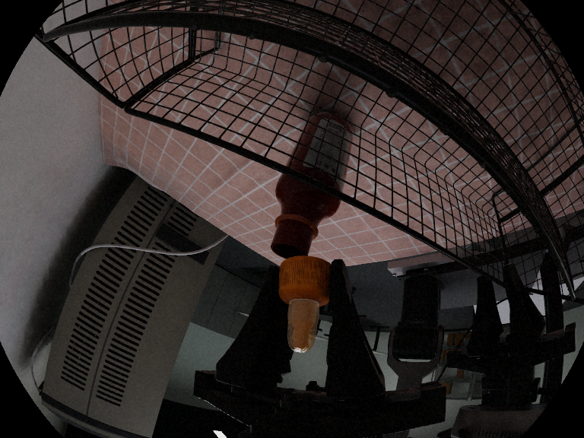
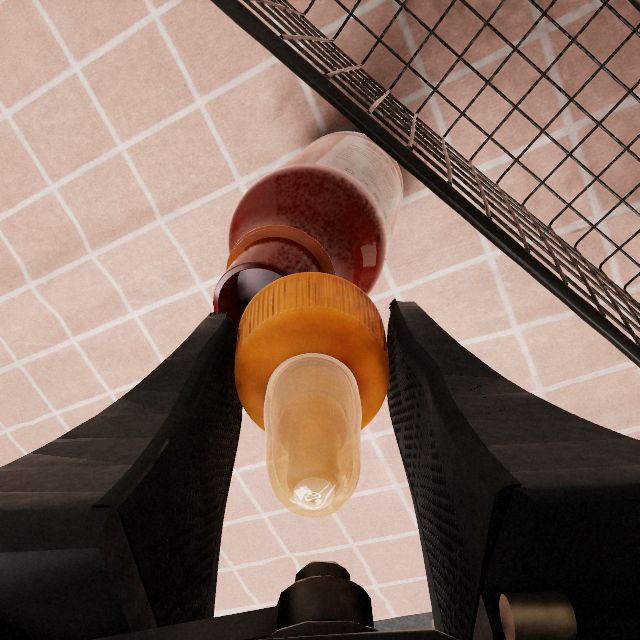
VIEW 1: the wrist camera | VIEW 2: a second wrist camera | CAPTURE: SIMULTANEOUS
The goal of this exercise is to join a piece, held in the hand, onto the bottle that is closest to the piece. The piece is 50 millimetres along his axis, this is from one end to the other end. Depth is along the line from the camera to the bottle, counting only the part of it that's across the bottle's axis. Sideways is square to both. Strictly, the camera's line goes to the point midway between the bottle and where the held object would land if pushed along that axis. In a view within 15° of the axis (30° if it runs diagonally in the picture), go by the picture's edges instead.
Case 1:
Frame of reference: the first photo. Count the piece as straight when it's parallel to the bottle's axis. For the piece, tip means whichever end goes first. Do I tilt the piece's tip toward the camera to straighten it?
Yes.
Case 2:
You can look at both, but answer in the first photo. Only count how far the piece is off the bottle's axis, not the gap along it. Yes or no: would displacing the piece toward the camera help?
No
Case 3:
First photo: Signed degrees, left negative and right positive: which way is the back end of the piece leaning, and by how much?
+9°
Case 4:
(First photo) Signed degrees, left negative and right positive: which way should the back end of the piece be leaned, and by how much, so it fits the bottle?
-9°
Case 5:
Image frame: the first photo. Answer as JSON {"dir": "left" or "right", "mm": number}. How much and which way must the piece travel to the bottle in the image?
{"dir": "left", "mm": 14}
